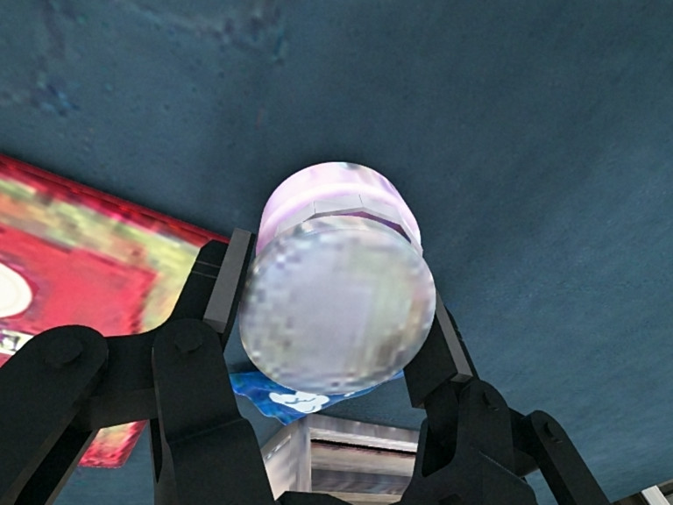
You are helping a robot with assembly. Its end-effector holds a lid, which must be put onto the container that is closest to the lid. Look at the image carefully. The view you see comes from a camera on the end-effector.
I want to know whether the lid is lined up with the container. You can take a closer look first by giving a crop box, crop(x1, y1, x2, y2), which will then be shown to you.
crop(220, 150, 540, 470)
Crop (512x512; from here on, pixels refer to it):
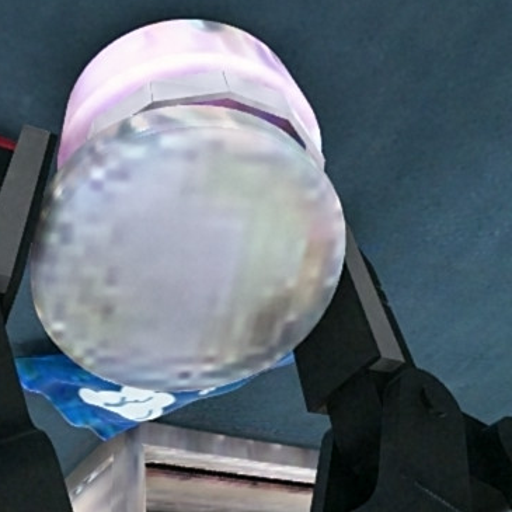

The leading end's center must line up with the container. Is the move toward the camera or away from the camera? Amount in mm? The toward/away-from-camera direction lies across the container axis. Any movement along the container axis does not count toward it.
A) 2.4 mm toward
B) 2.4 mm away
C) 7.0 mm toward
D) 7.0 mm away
A

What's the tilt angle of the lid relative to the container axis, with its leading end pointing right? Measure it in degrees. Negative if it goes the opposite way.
-4

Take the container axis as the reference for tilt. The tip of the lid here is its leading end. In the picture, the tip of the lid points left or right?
left

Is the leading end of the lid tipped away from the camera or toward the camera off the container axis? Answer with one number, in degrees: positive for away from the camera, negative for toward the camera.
+14

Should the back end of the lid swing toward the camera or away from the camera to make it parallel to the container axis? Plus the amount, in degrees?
14 deg away

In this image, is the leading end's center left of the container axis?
yes

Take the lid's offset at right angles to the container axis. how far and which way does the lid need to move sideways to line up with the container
4.6 mm right
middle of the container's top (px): [201, 202]
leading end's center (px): [186, 246]
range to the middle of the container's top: 11.0 cm
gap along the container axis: 9.4 mm
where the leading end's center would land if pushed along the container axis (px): [181, 214]
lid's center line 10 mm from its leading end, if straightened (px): [192, 286]
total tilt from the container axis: 14 deg
